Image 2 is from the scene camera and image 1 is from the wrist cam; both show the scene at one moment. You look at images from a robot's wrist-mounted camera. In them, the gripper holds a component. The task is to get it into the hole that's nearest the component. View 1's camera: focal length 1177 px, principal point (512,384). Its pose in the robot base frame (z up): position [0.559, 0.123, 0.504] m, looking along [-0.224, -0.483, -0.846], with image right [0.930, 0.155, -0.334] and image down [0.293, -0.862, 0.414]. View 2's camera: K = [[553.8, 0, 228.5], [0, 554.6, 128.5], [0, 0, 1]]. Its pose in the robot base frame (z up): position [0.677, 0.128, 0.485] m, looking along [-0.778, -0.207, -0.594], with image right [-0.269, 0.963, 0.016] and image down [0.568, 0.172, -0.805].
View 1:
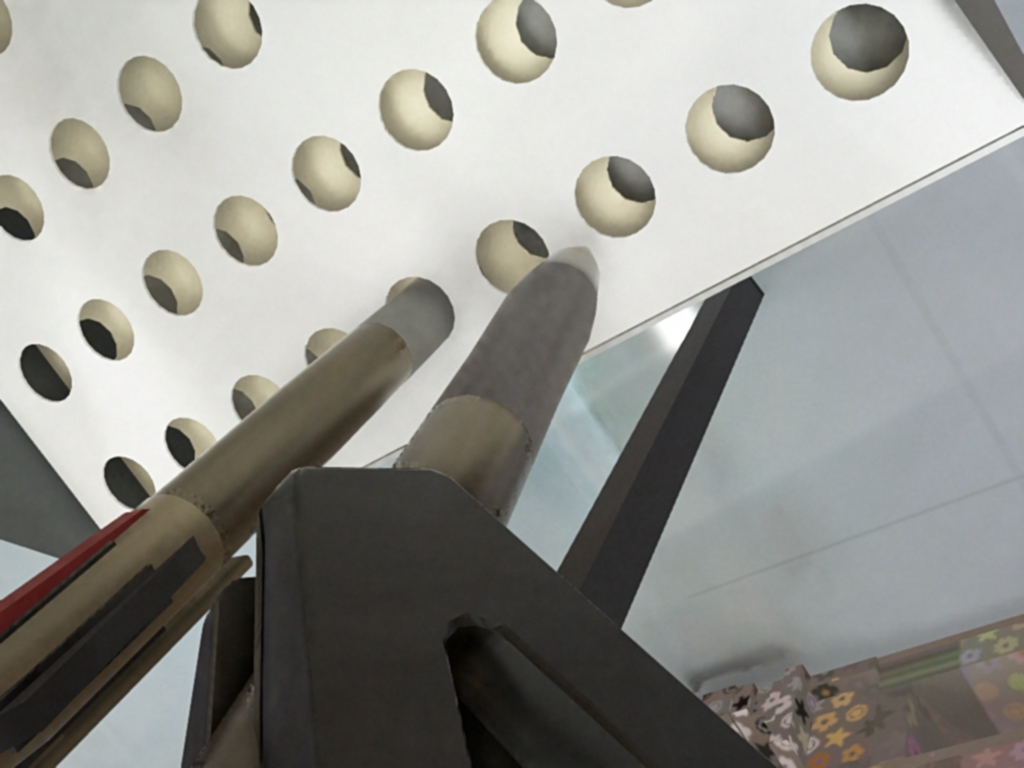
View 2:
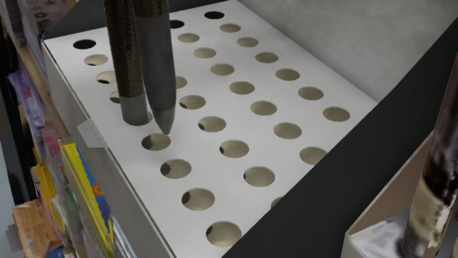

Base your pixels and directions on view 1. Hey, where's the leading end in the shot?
(583,254)

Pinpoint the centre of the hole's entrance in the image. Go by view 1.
(614,197)

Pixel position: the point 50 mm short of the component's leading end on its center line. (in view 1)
(476,446)

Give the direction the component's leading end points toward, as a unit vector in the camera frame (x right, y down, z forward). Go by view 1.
[0.25, -0.45, 0.86]

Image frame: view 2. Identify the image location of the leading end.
(166,132)

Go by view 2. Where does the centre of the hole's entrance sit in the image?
(175,168)

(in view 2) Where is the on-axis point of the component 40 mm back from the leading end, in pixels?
(154,37)

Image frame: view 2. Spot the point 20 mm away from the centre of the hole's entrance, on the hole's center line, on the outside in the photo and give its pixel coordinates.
(173,125)

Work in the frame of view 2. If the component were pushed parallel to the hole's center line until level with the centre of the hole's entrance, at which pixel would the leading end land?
(168,168)

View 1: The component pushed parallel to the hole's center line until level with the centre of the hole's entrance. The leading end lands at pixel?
(616,215)

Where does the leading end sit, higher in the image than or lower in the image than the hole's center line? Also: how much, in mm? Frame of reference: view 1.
lower, 3 mm

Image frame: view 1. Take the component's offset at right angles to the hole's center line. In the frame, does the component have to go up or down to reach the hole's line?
It has to go up in the frame.

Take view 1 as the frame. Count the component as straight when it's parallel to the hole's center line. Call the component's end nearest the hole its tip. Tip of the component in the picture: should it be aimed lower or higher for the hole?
lower

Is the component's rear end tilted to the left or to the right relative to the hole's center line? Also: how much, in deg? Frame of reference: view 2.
left, 3°
